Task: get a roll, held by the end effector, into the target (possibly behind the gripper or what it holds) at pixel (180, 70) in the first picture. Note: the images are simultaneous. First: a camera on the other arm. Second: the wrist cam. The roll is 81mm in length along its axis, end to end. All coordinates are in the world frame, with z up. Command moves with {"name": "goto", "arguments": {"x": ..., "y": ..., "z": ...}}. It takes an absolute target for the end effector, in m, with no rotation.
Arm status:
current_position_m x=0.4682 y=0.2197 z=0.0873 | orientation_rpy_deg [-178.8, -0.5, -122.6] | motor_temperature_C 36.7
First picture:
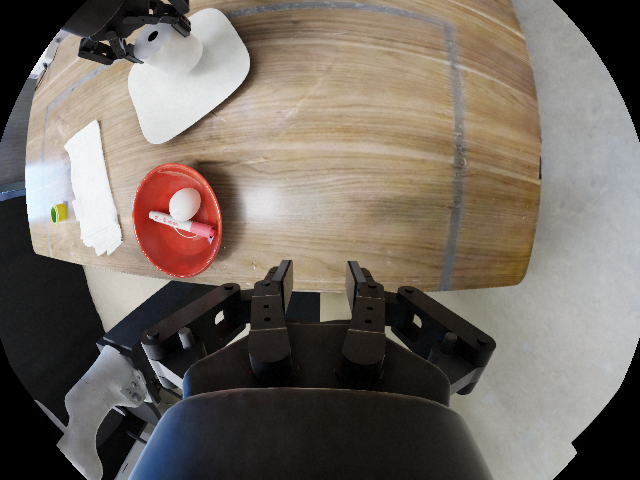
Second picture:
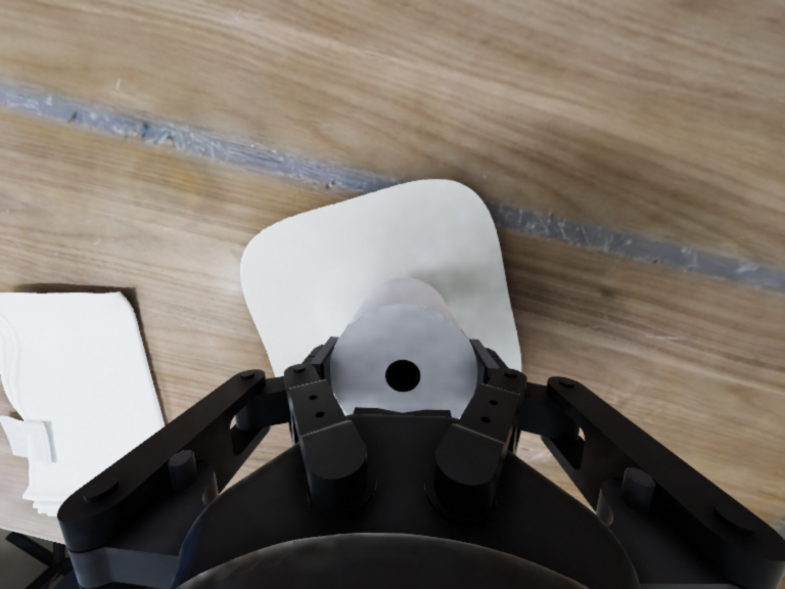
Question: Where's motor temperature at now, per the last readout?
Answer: 36.7 C

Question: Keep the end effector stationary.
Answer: {"name": "goto", "arguments": {"x": 0.4682, "y": 0.2197, "z": 0.0873}}
